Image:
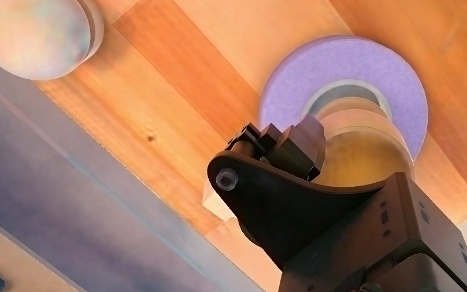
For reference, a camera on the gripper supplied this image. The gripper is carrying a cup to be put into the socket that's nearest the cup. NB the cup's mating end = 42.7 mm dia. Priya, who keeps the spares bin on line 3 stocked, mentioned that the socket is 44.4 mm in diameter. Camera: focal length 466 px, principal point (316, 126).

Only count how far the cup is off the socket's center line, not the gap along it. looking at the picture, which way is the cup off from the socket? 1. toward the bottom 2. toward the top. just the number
1
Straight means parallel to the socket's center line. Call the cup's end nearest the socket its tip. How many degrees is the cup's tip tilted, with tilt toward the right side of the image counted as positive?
12°
